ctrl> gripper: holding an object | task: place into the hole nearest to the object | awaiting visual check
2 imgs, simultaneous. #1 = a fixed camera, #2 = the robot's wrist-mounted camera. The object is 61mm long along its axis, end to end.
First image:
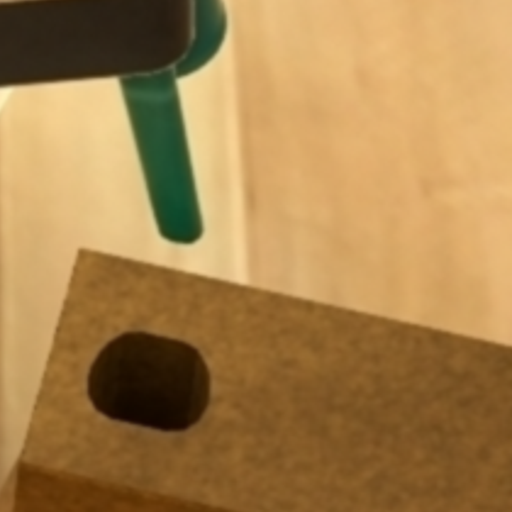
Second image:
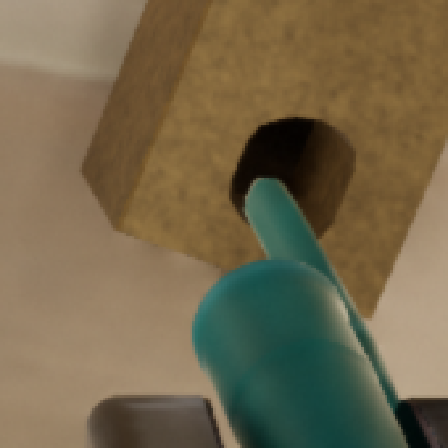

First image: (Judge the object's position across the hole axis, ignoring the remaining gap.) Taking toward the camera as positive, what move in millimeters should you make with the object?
5.5 mm
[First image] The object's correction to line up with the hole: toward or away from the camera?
Toward
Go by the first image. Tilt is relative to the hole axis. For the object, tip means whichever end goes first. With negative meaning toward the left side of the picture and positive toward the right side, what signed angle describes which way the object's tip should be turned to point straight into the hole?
-10°
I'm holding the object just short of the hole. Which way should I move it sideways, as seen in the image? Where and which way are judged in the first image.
Left.
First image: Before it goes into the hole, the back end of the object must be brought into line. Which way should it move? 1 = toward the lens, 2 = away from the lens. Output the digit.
2
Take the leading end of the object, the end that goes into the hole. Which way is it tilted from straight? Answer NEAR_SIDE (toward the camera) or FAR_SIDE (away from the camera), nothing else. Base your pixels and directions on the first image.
FAR_SIDE
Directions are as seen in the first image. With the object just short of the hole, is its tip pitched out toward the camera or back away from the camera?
Back away from the camera
